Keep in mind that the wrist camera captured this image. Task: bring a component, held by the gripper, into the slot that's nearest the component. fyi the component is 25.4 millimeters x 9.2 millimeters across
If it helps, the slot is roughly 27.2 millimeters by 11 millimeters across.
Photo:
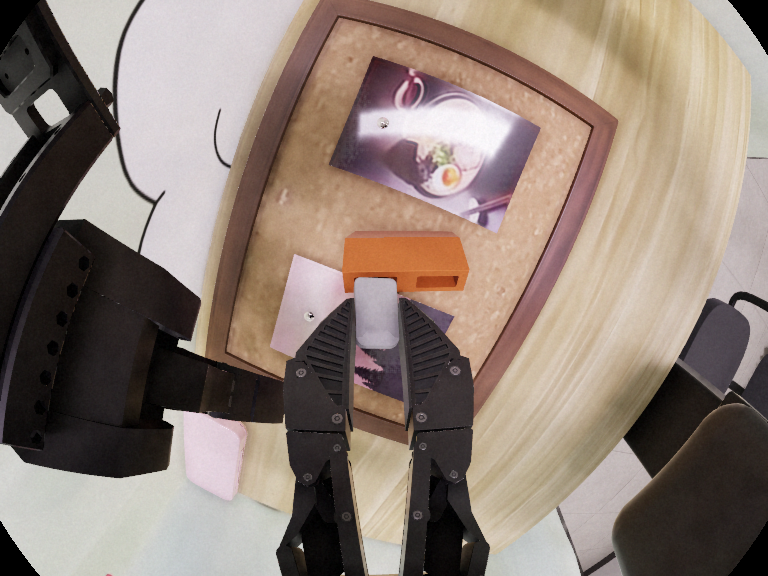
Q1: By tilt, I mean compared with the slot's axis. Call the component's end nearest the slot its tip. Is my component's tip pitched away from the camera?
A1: No.

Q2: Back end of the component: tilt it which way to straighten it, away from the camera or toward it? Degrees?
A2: Toward the camera, 8°

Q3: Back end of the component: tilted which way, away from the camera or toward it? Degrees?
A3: Away from the camera, 8°

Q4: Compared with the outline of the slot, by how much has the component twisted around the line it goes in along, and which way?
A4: Clockwise, 8°.

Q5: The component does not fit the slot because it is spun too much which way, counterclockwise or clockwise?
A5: clockwise

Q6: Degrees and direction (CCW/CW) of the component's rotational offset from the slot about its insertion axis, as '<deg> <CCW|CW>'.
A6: 8 CW

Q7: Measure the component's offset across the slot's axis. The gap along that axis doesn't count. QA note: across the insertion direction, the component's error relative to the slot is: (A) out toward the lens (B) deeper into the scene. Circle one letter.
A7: A

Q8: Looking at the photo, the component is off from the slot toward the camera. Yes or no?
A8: Yes

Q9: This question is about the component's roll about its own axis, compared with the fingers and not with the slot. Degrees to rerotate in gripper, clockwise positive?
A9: -8°
